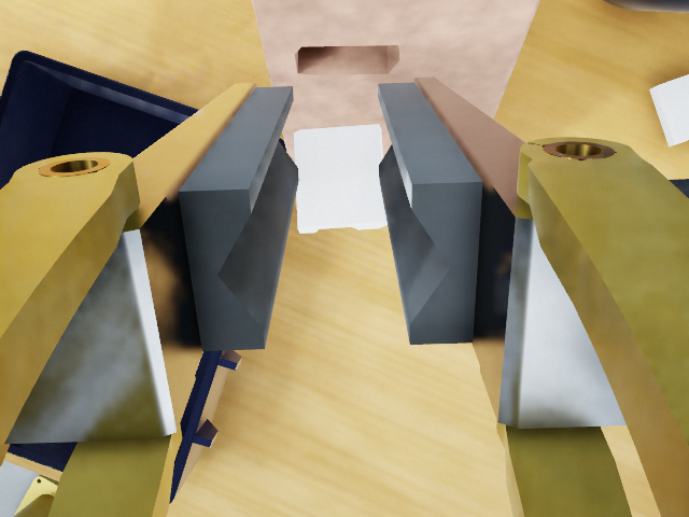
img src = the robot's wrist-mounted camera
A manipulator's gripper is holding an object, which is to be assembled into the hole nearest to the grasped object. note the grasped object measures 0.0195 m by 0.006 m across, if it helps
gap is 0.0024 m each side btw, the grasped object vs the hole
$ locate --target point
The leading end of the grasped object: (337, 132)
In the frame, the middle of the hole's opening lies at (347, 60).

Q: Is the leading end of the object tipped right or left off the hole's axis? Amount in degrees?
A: Left, 3.1°
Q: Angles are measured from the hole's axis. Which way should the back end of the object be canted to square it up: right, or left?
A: It should be canted left.
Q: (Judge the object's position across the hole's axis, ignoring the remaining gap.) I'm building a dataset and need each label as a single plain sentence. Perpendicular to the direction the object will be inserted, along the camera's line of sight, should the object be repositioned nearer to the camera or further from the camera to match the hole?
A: It should be repositioned nearer to the camera.
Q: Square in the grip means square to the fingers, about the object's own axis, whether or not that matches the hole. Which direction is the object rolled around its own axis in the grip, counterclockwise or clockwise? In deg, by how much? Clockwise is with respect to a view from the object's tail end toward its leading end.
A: Counterclockwise, 2.0°
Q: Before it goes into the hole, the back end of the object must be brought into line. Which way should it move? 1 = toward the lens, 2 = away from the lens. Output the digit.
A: 1
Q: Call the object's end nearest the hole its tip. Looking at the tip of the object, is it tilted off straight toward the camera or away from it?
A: Toward
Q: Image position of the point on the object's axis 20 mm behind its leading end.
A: (342, 218)
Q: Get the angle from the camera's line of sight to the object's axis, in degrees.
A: 67.0°
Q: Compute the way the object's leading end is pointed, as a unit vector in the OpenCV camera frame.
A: [-0.06, -0.98, 0.20]
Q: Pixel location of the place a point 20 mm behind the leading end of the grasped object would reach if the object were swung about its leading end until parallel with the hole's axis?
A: (337, 215)
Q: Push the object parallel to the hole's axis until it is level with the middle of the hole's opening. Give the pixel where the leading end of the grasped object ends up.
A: (337, 62)
